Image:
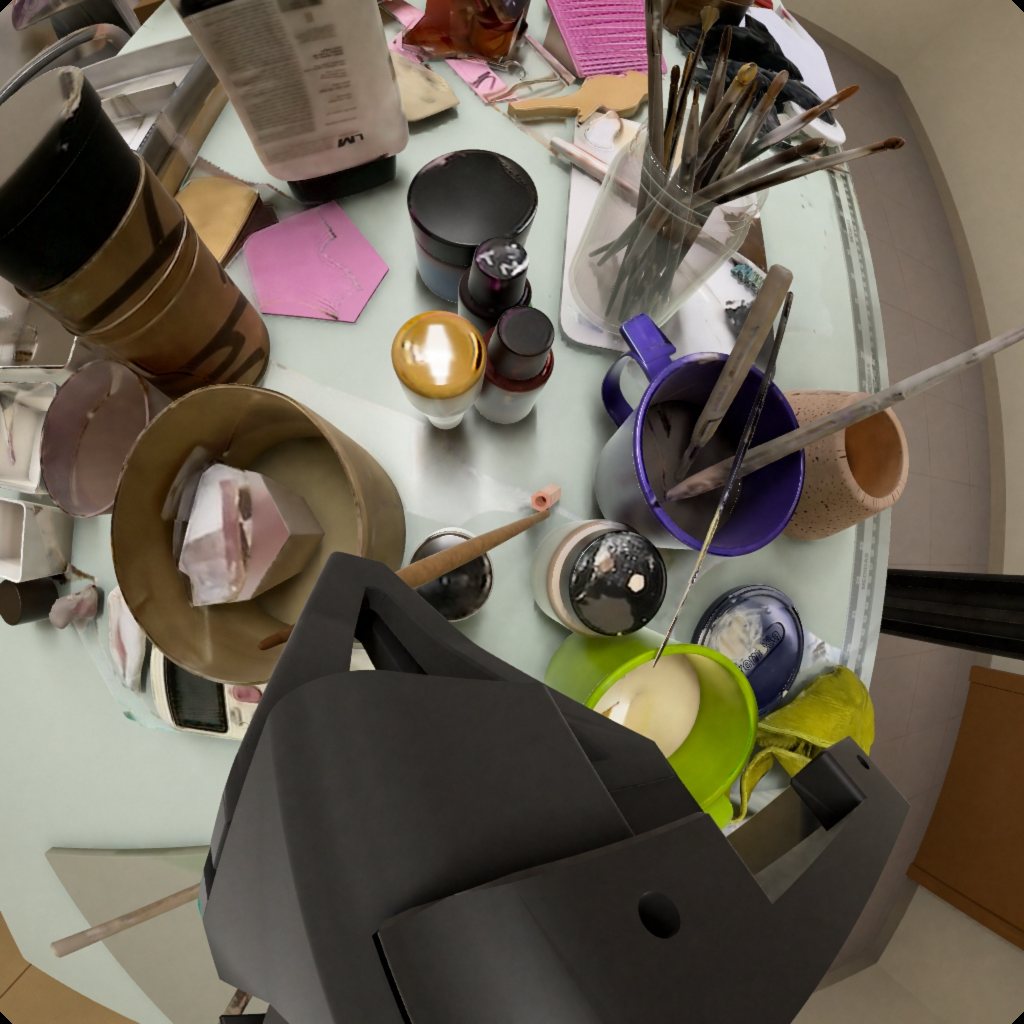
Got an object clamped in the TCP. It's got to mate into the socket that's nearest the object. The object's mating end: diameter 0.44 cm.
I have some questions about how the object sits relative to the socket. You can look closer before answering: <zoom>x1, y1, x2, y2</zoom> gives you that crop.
<zoom>490, 480, 590, 580</zoom>
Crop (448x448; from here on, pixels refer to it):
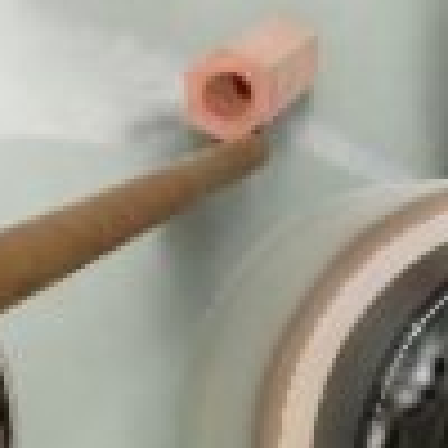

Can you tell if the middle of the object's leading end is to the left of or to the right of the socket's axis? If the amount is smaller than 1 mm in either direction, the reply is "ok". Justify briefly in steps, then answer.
Leading end at (257, 149), socket at (227, 96)
Gap along the axis ≈ 1.4 mm
Pushed straight in, it lands at (259, 147)
Its miss has a component of 32.7 px right
Scale that way ≈ 9.44 px/mm
Offset = 32.7 / 9.44 = 3.5 mm
=> right

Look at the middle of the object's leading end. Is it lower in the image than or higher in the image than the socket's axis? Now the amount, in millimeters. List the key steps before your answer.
Leading end at (257, 149), socket at (227, 96)
Gap along the axis ≈ 1.4 mm
Pushed straight in, it lands at (259, 147)
Its miss has a component of 50.5 px toward the bottom of the picture
Scale that way ≈ 9.48 px/mm
Offset = 50.5 / 9.48 = 5.3 mm
=> lower, 5.3 mm

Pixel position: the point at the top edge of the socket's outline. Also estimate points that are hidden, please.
(227, 70)

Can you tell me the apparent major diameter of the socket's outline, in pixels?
51 px

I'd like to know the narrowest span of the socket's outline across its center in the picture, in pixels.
48 px

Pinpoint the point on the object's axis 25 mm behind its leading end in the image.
(175, 188)

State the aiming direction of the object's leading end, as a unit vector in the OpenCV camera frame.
[0.38, -0.14, 0.92]

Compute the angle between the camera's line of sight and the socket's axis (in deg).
12°

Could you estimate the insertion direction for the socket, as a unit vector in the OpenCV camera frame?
[0.22, -0.14, 0.96]

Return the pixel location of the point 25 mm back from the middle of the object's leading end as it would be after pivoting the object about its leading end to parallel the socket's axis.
(216, 187)

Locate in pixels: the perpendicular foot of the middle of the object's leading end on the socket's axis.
(225, 97)

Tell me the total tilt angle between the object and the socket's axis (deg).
9°
